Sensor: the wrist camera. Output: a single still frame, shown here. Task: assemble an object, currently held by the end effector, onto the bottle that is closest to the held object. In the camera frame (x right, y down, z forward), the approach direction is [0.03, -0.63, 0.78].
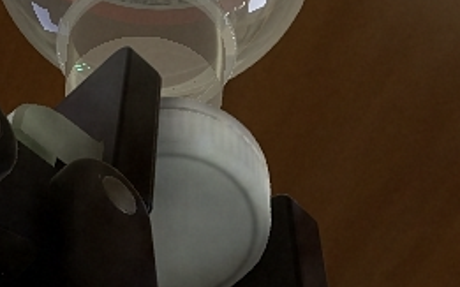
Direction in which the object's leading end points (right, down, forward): [0.02, -0.41, 0.91]
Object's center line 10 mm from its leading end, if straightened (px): (168, 235)
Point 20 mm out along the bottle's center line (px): (137, 191)
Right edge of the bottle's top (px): (223, 100)
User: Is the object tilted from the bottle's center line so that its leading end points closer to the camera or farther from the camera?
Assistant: Farther
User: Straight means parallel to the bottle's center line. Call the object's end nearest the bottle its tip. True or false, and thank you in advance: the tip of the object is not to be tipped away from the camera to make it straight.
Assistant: True
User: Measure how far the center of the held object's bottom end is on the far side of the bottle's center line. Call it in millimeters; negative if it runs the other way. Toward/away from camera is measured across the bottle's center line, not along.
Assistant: 1
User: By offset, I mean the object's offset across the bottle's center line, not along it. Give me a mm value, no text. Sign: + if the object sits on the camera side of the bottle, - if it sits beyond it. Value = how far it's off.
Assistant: -1
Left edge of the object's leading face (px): (71, 178)
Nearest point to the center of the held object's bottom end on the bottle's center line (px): (138, 174)
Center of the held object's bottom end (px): (169, 183)
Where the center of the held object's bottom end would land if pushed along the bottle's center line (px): (172, 105)
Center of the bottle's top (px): (143, 96)
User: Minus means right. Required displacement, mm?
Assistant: 5 mm
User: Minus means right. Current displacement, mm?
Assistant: -5 mm
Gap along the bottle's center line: 17 mm
